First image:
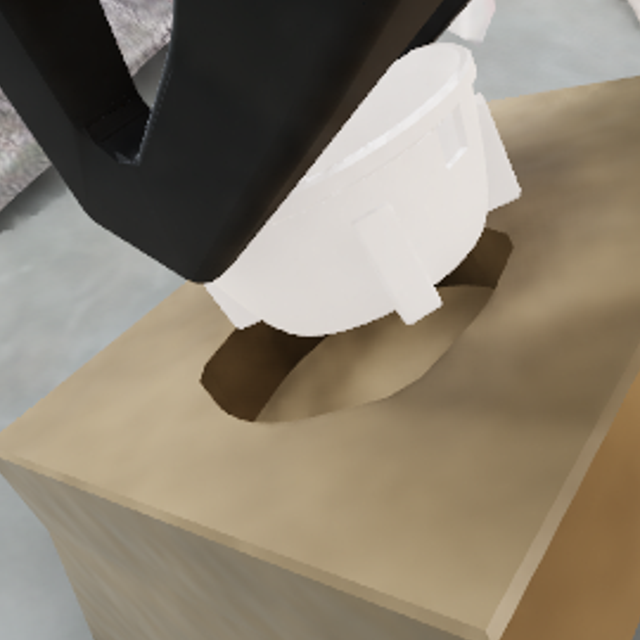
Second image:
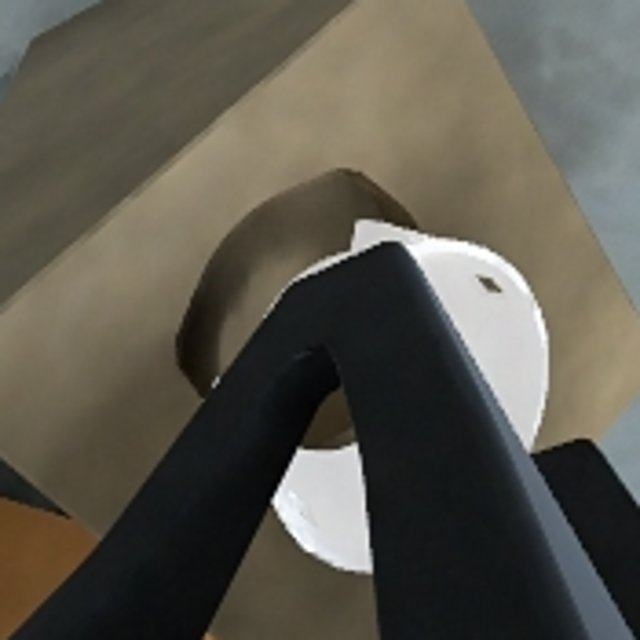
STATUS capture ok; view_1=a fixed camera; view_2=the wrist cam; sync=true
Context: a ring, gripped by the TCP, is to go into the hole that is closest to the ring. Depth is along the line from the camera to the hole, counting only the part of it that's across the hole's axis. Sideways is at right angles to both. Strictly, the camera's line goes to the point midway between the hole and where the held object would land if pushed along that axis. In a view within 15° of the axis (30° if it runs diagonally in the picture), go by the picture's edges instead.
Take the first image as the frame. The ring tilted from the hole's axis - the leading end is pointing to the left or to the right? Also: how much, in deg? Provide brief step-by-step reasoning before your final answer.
Leading end at [378, 257]
10 mm back along its center line: [338, 185]
If it were straight, that would be at [341, 183]
The difference has a component of 3.6 px to the left
At about 9.09 px/mm, that's 3.6 / 9.09 = 0.4 mm
Its tail end leans asin(0.4 / 10) = 2° that way, so its leading end points to the right
Final answer: right, 2°

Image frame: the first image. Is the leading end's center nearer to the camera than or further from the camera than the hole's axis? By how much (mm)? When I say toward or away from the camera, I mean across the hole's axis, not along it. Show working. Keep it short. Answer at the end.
The first image: leading end at [378, 257], hole at [355, 307]
The second image: leading end at [344, 357], hole at [319, 315]
Let g be the gap along the axis, d the offset away from the first image's camera, and s the offset to the right in the first image
s ≈ 4.9 mm
In the first image it looks 3.8 mm out along the axis: 0.9 g + 0.44 d - 0.01 s = 3.8
In the second image it looks 2.6 mm across the axis (down is positive): -0.63 d + 0.78 s = 2.6
Solving: g = 3.3 mm, d = 1.9 mm
Final answer: further, 1.9 mm
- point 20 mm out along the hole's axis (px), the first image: [274, 155]
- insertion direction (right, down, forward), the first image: [0.38, 0.85, 0.37]
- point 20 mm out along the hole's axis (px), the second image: [405, 374]
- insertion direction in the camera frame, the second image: [-0.54, -0.19, 0.82]
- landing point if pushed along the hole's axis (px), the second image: [331, 348]
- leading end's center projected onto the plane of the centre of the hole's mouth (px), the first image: [390, 280]

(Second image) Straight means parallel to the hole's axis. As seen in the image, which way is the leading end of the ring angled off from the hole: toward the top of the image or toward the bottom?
bottom

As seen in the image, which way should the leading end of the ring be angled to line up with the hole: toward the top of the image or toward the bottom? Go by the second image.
top
